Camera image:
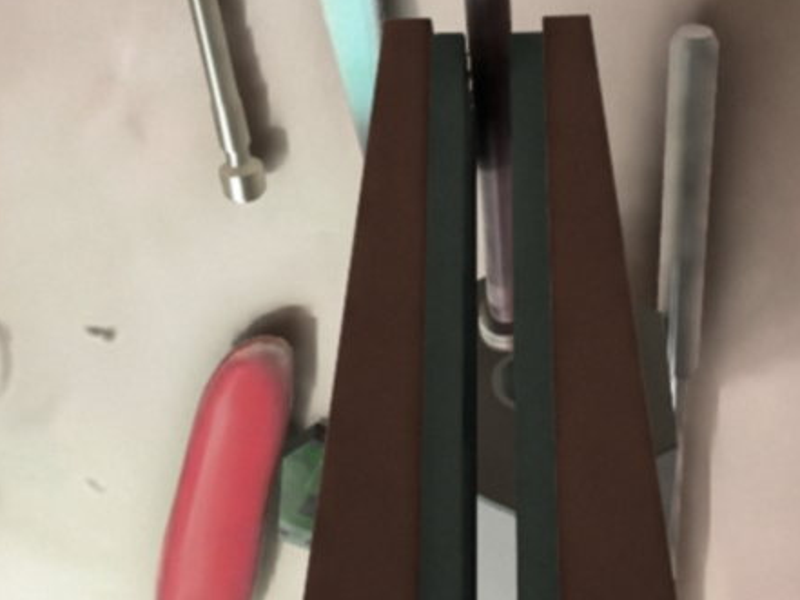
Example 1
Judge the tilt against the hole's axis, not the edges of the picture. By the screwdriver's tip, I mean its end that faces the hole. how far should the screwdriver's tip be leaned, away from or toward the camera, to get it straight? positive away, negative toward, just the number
-9°
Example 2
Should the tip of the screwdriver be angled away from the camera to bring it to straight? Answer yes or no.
no
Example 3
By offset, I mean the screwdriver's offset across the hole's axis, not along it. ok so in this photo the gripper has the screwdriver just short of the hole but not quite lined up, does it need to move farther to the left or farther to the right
farther to the right
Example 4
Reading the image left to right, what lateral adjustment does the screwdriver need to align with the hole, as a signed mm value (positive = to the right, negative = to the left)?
+2.6 mm
